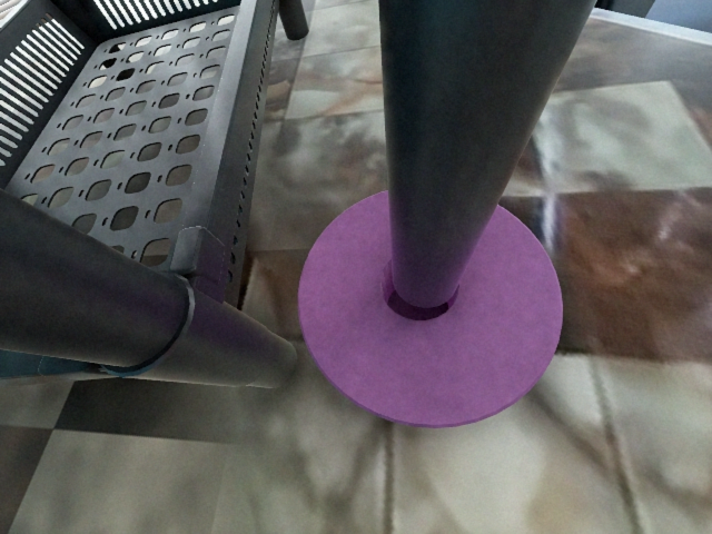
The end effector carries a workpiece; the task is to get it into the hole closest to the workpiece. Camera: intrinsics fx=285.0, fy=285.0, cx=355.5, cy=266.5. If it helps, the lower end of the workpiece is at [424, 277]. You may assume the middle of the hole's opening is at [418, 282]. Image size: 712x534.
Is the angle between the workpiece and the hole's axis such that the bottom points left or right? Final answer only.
Left
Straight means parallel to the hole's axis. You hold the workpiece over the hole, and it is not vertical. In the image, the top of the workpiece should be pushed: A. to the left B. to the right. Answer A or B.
A
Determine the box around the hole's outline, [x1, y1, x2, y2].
[380, 248, 459, 320]
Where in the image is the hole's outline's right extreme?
[459, 286]
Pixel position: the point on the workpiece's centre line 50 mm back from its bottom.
[458, 106]
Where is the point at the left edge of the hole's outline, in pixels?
[380, 279]
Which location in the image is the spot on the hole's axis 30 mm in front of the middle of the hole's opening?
[421, 222]
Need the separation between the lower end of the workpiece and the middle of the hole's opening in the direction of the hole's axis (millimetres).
3.2 mm
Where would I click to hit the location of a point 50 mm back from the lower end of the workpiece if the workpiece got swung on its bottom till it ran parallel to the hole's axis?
[440, 108]
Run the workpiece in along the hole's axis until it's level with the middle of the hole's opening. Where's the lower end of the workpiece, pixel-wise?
[424, 281]
